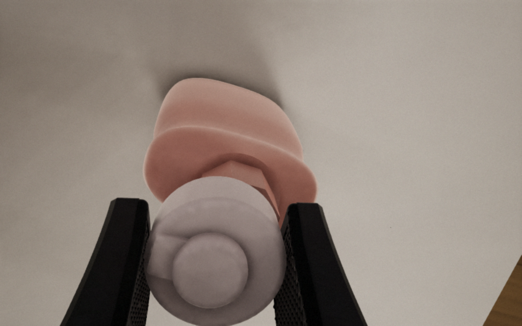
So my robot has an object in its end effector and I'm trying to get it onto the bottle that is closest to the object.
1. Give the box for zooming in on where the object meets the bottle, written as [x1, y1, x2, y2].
[110, 116, 320, 326]
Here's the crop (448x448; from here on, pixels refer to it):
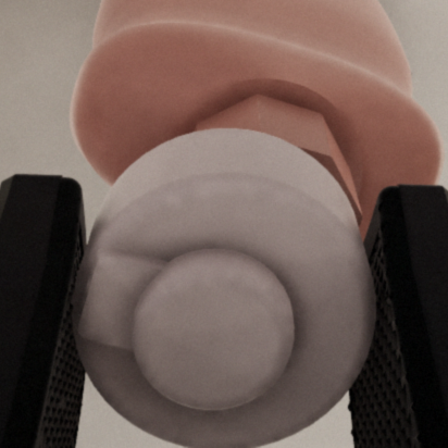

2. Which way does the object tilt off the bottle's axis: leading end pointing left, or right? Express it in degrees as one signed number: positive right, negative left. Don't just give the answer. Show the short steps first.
Leading end at (227, 251)
10 mm back along its center line: (226, 298)
If it were straight, that would be at (226, 304)
The difference has a component of 0.3 px left
At about 11.62 px/mm, that's 0.3 / 11.62 = 0.0 mm
Its rear end leans asin(0.0 / 10) = 0° that way
Final answer: 0

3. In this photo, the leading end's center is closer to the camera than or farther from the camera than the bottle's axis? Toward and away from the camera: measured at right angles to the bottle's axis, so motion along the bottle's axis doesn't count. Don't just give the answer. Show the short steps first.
Leading end at (227, 251), bottle at (268, 224)
Gap along the axis ≈ 11.1 mm
Pushed straight on, it lands at (227, 203)
Its miss has a component of 22.8 px closer to the camera
Scale that way ≈ 8.65 px/mm
Offset = 22.8 / 8.65 = 2.6 mm
Final answer: Closer

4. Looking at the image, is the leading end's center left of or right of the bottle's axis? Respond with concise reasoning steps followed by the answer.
Leading end at (227, 251), bottle at (268, 224)
Gap along the axis ≈ 11.1 mm
Pushed straight on, it lands at (227, 203)
Its miss has a component of 40.4 px left
Scale that way ≈ 9.51 px/mm
Offset = 40.4 / 9.51 = 4.2 mm
Final answer: Left

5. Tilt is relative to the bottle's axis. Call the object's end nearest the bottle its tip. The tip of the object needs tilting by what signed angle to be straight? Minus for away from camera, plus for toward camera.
+3°

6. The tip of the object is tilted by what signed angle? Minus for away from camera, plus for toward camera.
-3°

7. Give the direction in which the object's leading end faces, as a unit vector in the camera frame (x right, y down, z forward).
[-0.08, -0.27, 0.96]

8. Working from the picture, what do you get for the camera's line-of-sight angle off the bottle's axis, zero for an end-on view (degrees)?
25°

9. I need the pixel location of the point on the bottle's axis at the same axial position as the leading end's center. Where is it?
(272, 274)
